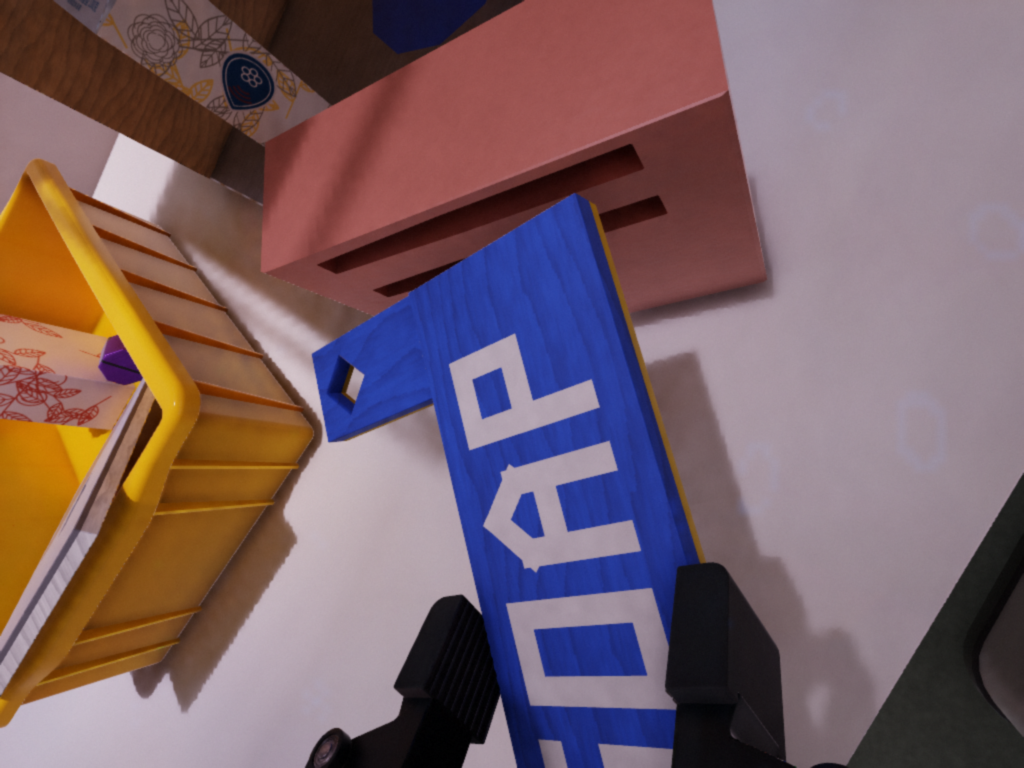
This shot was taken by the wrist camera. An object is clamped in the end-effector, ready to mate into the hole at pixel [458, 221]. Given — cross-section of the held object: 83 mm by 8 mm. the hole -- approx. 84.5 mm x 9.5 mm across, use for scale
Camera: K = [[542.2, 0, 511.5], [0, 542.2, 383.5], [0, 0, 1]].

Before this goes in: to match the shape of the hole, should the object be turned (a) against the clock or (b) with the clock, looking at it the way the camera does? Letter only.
b
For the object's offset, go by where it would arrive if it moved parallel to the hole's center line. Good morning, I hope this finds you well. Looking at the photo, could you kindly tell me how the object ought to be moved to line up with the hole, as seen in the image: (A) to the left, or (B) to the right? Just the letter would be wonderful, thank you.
B
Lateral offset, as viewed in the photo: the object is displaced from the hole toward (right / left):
Left
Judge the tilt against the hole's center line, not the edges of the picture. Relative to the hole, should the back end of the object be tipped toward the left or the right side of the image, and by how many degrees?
Toward the left side, 10 degrees
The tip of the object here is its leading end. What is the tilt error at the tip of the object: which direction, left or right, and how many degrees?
Left, 10°
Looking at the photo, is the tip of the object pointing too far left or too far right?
It's pointing too far left.
